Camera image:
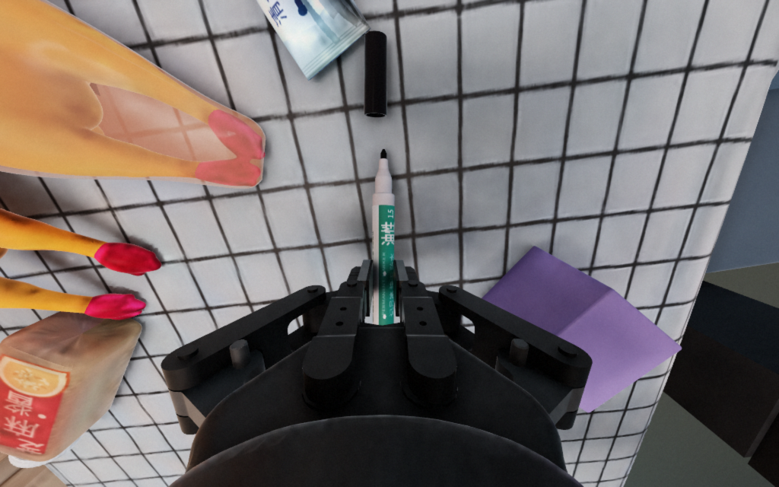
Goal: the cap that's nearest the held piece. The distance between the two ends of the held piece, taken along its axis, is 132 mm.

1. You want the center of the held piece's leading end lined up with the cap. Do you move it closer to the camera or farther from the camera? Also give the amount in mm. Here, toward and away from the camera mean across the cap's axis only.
Hard to tell from this view: probably between 6.0 mm closer and 8.0 mm farther. I'd look again from closer, or from another side.
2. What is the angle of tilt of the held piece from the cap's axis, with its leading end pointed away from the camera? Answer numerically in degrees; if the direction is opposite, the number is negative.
19
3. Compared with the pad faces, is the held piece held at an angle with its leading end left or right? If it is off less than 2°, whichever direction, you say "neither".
neither
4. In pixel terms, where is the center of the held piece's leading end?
(383, 149)
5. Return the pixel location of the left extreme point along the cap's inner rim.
(366, 115)
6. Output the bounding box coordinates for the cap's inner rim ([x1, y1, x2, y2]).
[366, 113, 384, 117]
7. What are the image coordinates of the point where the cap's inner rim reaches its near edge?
(375, 113)
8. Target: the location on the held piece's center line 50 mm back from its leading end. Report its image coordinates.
(383, 221)
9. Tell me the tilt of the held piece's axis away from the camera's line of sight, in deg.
68°
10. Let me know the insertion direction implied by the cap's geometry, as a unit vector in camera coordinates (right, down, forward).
[0.02, -0.94, -0.34]
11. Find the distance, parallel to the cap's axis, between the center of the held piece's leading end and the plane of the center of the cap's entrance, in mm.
20.3 mm
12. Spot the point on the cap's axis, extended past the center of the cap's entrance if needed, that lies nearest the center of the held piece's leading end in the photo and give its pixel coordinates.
(375, 149)
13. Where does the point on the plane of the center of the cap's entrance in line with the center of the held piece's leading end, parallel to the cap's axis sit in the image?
(384, 116)
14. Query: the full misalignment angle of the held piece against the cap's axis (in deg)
19°
